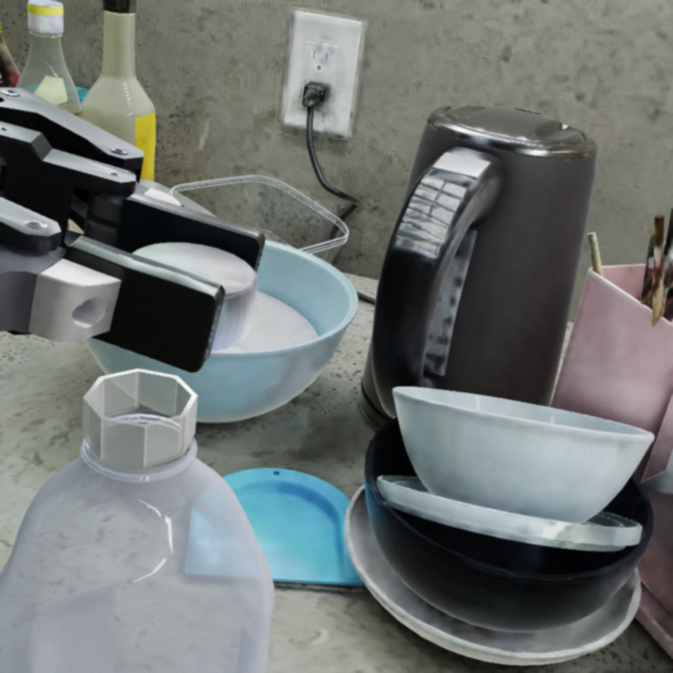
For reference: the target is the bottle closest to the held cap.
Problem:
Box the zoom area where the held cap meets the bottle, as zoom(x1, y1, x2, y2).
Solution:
zoom(0, 210, 330, 540)
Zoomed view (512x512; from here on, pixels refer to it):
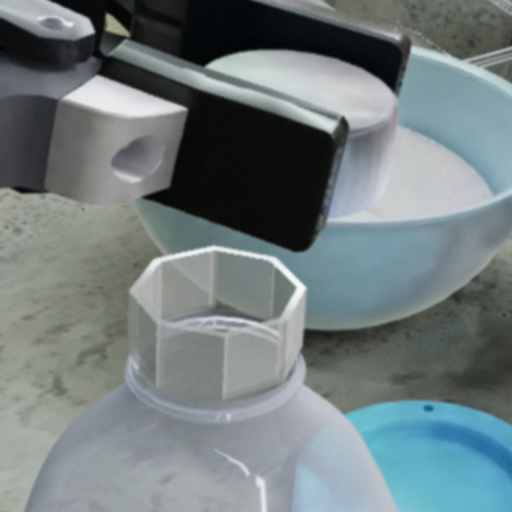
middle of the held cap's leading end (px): (287, 171)
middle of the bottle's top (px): (219, 289)
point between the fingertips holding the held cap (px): (368, 139)
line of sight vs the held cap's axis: 62°
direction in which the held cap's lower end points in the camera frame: [-0.18, 0.87, 0.46]
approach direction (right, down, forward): [-0.13, 0.88, 0.45]
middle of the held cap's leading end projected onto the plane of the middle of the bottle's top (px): (282, 259)
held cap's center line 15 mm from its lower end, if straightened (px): (292, 88)
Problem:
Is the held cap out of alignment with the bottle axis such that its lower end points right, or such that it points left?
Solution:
left
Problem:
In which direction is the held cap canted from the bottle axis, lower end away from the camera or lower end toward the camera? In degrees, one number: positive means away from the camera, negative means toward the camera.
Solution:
1
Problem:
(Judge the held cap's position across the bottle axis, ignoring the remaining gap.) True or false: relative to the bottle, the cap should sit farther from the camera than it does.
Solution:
False
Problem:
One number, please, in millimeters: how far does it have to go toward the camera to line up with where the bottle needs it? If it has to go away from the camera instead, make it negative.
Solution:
+11 mm
